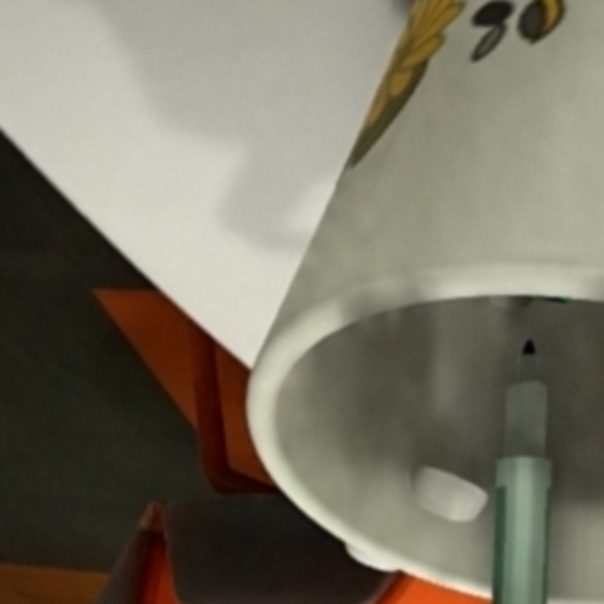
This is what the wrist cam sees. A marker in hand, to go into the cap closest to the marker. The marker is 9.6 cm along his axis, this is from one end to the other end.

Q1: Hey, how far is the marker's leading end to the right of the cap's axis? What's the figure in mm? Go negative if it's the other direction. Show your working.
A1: Leading end at (529, 339), cap at (542, 295)
Gap along the axis ≈ 7.1 mm
Pushed straight in, it lands at (540, 297)
Its miss has a component of 0.8 px to the left
Scale that way ≈ 5.74 px/mm
Offset = 0.8 / 5.74 = 0.1 mm
Answer: -0.1

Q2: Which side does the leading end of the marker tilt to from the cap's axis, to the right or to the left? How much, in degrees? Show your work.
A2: Leading end at (529, 339)
30 mm back along its center line: (522, 510)
If it were straight, that would be at (484, 506)
The difference has a component of 36.6 px to the right
At about 5.43 px/mm, that's 36.6 / 5.43 = 6.7 mm
Its rear end leans asin(6.7 / 30) = 13° that way, so its leading end points to the left
Answer: left, 13°

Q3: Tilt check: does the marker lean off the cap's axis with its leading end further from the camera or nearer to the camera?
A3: further
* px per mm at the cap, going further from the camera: 0.7
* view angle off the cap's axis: 83°
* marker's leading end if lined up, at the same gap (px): (530, 338)
